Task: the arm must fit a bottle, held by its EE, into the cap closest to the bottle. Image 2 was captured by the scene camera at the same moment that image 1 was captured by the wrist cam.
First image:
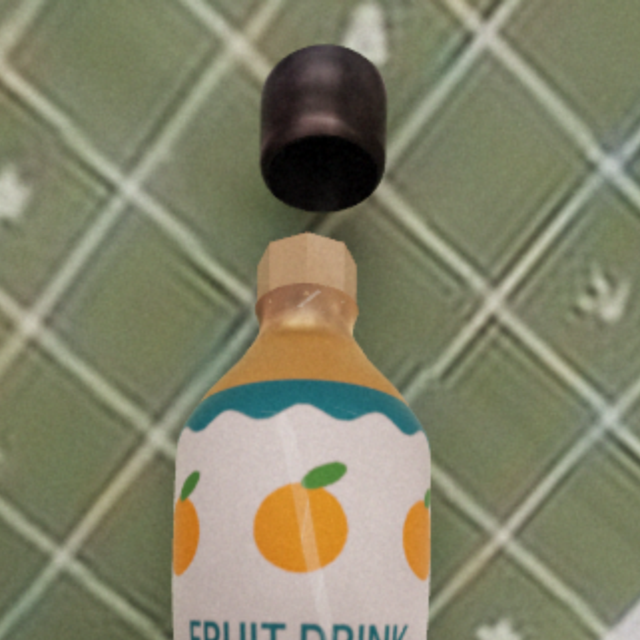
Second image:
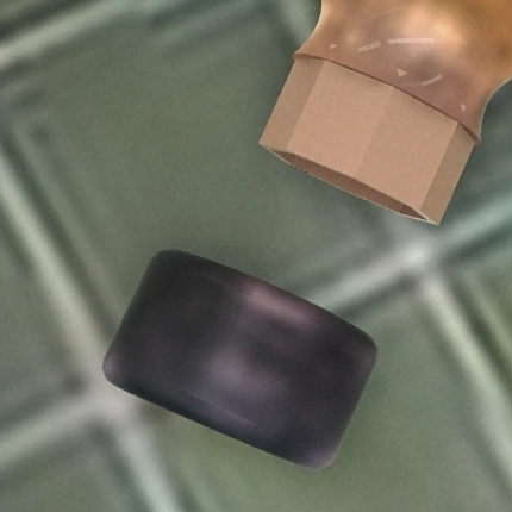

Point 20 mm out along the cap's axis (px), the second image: (336, 147)
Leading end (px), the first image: (307, 265)
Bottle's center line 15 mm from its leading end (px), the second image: (397, 77)
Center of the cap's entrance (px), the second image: (270, 295)
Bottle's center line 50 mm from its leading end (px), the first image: (302, 467)

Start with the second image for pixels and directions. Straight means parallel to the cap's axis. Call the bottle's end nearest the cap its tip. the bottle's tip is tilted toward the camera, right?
no

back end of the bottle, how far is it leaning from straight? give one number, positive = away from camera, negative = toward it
-5°
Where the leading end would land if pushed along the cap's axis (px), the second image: (293, 309)
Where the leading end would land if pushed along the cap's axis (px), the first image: (308, 190)
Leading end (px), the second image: (349, 185)
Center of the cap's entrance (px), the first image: (322, 177)

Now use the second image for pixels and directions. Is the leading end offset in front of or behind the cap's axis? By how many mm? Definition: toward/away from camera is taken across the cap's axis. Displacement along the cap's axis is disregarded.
Behind, 4.7 mm

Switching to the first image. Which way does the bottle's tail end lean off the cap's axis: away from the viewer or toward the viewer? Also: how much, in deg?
Toward, 5 degrees
